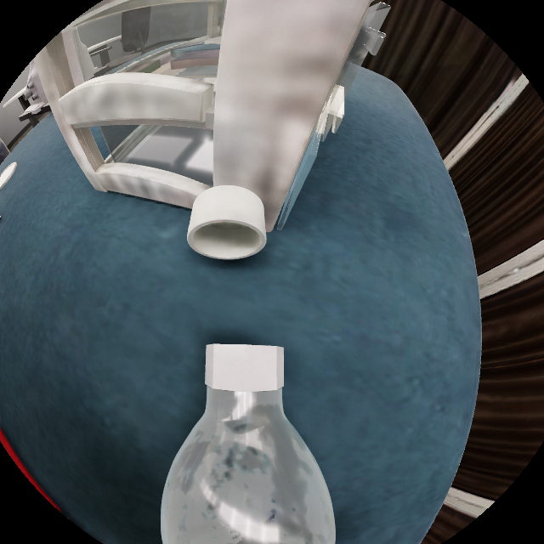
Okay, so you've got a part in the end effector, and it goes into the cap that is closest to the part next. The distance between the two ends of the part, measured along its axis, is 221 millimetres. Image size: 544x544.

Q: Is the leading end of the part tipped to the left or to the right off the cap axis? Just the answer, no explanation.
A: Right
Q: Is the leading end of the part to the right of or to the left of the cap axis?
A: Right
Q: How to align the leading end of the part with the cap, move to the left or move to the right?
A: Left
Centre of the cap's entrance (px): [226, 242]
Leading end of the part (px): [245, 346]
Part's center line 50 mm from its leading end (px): [245, 477]
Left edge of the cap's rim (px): [192, 242]
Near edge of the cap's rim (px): [225, 222]
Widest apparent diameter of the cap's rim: 69 px
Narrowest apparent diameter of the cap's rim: 35 px
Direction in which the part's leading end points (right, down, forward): [0.00, -0.93, 0.38]
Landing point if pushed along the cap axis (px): [243, 242]
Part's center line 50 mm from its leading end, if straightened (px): [253, 477]
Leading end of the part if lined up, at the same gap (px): [225, 347]
